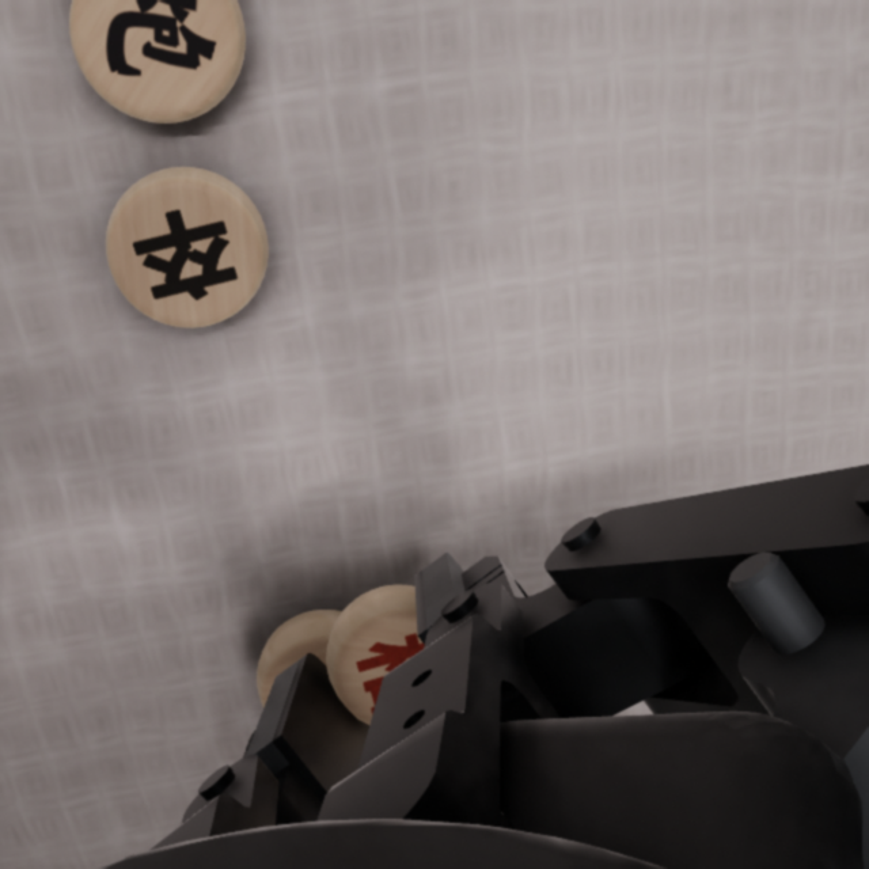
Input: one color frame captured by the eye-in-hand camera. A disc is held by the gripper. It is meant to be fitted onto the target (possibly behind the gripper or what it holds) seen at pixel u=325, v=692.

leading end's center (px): (394, 641)
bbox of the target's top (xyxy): [260, 638, 387, 744]
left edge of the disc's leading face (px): (328, 652)
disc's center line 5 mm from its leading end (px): (397, 655)
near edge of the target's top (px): (316, 638)
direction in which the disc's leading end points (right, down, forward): [-0.16, -0.30, 0.94]
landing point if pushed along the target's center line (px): (392, 633)
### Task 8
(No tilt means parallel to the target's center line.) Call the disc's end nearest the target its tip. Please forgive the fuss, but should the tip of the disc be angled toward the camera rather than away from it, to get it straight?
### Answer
Yes
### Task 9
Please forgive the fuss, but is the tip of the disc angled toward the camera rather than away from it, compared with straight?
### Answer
No
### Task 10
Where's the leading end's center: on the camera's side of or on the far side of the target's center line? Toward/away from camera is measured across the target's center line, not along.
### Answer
camera's side
